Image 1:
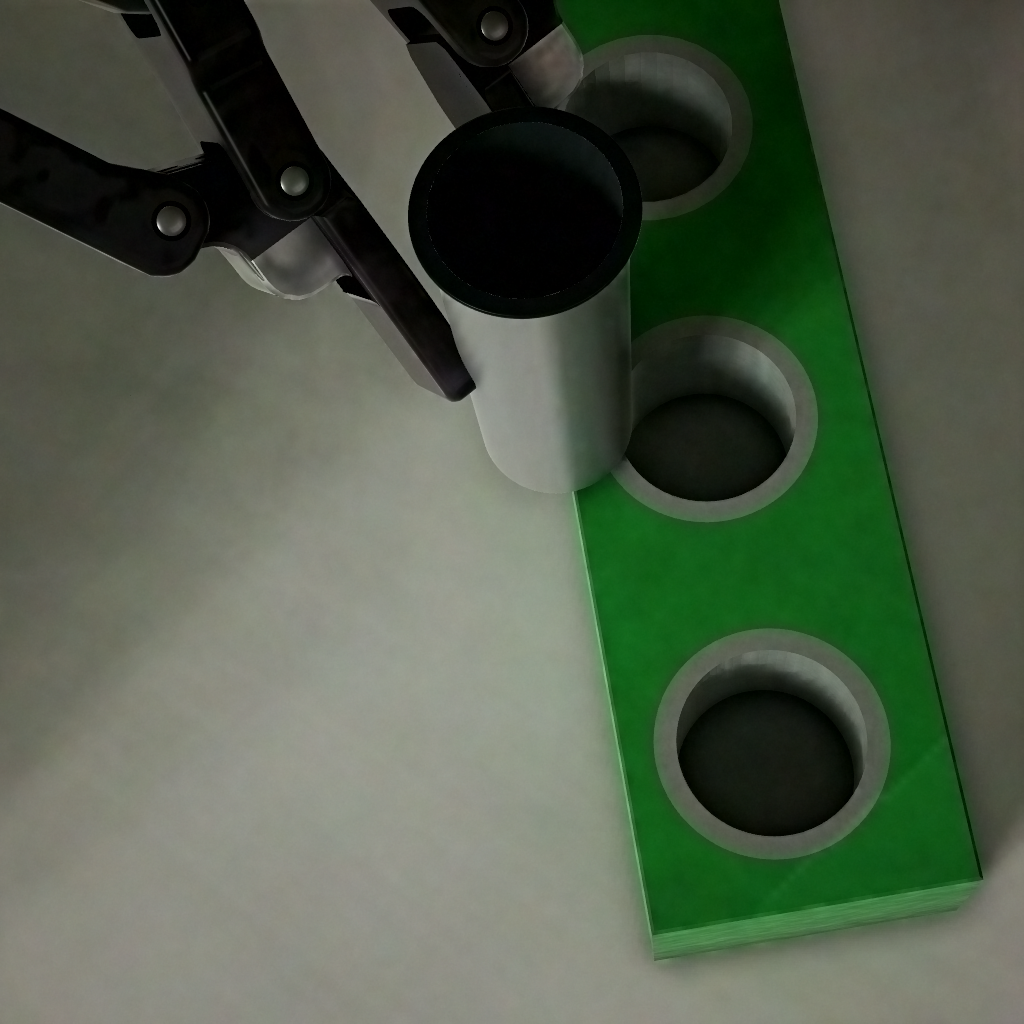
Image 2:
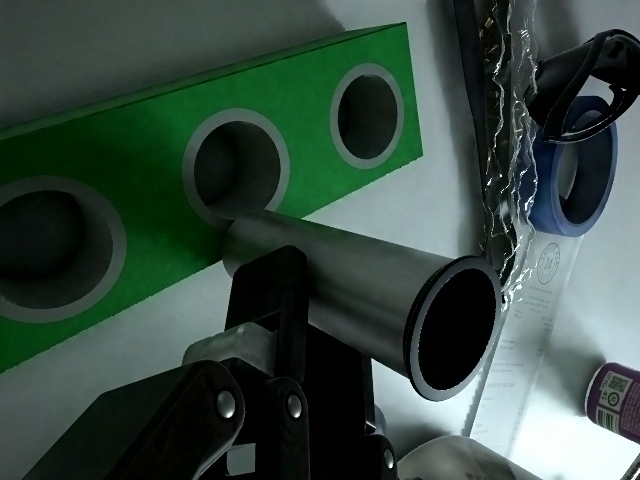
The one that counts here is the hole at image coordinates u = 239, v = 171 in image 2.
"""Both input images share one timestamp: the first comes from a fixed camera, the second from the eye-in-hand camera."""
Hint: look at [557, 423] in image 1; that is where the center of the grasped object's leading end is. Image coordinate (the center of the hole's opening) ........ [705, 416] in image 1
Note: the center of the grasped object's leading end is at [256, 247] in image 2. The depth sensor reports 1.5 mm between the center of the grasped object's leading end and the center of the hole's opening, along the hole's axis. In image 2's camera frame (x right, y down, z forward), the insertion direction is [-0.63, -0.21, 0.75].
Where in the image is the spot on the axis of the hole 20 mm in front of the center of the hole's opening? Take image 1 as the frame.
[707, 372]
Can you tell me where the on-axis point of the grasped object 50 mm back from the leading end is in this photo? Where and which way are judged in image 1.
[538, 305]
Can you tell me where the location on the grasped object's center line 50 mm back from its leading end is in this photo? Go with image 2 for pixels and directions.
[358, 289]
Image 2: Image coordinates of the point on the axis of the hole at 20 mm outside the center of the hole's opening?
[274, 178]
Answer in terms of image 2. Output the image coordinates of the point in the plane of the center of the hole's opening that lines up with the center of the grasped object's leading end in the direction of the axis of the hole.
[253, 246]
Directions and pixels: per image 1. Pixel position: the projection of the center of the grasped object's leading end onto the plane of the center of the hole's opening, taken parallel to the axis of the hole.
[557, 427]
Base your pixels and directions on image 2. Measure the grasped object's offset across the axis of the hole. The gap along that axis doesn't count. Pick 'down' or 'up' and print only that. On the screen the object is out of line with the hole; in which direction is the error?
down
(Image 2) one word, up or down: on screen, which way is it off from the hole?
down
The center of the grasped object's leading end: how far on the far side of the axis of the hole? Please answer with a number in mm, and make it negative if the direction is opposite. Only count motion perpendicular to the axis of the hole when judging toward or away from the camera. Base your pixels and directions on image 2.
14
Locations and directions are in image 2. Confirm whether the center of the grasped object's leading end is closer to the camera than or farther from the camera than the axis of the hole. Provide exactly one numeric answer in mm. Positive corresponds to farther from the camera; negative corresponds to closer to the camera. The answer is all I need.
14
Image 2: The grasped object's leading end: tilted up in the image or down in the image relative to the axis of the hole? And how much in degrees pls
0°
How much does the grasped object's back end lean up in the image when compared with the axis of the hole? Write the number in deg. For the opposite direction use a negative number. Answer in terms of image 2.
0
